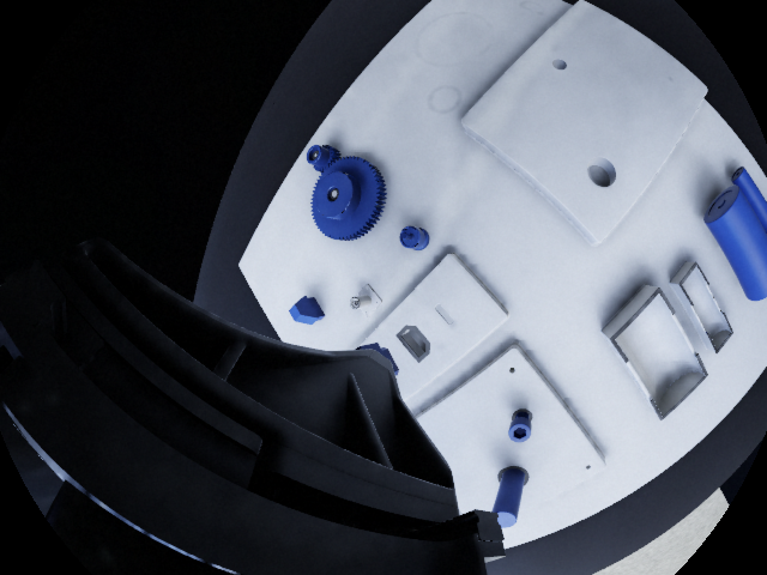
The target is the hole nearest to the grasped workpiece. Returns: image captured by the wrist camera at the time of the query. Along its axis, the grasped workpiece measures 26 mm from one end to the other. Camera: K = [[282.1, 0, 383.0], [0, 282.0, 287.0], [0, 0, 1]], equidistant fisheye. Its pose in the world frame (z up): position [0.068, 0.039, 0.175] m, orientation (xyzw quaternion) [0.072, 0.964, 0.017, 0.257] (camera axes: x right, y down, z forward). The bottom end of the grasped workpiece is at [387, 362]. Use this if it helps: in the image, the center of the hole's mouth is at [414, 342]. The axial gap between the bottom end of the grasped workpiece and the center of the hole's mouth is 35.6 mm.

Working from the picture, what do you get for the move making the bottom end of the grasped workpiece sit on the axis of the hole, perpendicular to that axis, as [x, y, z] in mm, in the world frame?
[-0.1, -2.3, 0.0]
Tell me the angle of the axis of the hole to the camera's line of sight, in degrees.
28 deg
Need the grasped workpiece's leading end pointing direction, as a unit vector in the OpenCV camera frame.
[0.47, 0.06, 0.88]
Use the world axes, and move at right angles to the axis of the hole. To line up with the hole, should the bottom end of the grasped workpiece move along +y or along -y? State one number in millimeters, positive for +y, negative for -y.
-2.3
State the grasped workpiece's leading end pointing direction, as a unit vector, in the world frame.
[0.05, 0.13, -0.99]
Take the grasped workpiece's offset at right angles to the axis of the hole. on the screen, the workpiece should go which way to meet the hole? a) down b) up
b
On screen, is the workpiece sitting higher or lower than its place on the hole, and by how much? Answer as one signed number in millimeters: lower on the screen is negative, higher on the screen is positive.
-2.3 mm
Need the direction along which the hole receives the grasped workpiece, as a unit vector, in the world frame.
[0.00, 0.00, -1.00]
